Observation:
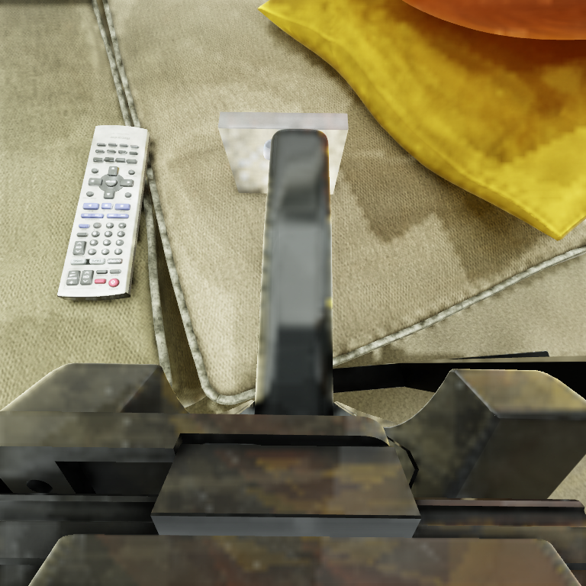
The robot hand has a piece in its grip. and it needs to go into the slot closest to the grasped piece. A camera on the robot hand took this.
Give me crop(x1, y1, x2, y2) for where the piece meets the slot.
crop(120, 0, 430, 310)
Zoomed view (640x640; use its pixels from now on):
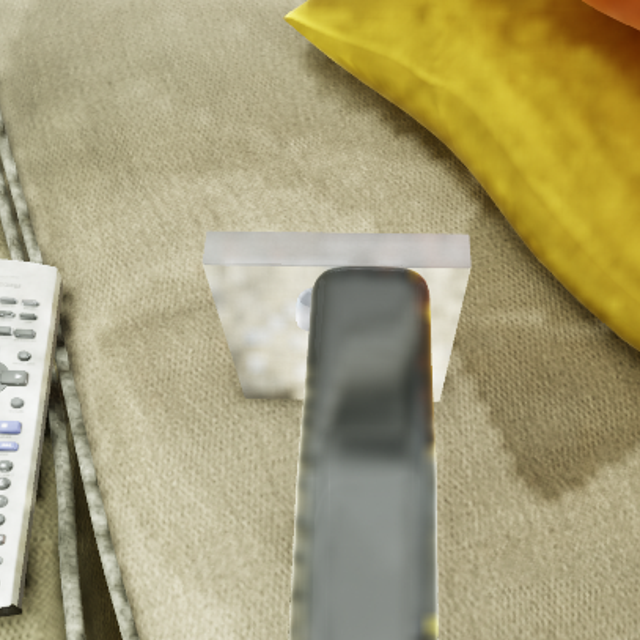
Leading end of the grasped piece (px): (371, 282)
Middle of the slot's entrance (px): (351, 312)
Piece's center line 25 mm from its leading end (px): (369, 345)
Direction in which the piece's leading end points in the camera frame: [0.02, -0.99, 0.15]
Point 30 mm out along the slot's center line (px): (350, 375)
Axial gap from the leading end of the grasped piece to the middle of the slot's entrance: 3 mm
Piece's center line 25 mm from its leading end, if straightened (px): (370, 338)
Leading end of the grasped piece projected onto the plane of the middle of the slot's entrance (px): (371, 276)
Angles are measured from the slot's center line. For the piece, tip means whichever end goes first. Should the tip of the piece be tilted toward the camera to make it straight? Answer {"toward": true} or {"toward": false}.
{"toward": false}
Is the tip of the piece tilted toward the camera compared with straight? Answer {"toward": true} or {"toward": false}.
{"toward": true}
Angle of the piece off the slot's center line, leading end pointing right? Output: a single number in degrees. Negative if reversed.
0
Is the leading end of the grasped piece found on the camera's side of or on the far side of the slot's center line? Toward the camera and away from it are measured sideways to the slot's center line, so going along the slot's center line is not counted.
Camera's side
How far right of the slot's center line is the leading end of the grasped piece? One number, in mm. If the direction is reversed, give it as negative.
7
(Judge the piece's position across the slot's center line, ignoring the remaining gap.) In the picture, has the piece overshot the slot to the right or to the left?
It has overshot to the right.
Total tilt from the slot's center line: 8°
